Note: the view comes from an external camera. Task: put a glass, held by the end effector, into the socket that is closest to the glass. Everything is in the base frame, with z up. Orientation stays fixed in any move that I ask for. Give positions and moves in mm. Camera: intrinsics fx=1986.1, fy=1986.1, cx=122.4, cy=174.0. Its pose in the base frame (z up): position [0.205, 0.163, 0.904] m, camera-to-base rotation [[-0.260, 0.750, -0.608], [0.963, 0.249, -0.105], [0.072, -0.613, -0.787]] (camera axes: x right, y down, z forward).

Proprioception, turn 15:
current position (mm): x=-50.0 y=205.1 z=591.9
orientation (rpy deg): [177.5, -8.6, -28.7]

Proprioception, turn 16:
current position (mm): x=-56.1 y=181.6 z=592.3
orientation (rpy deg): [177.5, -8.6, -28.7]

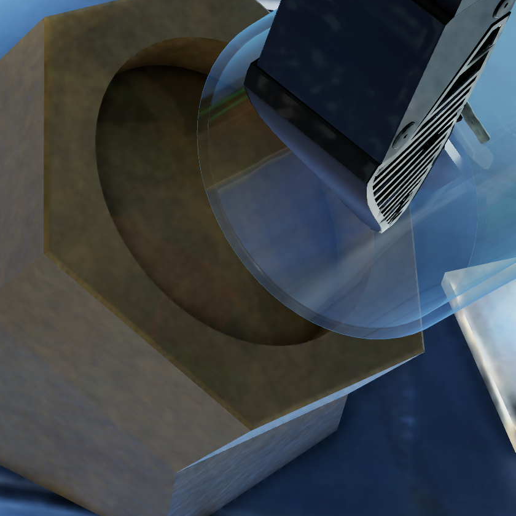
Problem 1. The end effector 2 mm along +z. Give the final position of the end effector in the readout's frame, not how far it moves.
x=-56.1 y=181.6 z=594.3

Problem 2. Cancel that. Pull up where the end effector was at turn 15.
x=-50.0 y=205.1 z=591.9

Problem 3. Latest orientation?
[177.5, -8.6, -28.7]
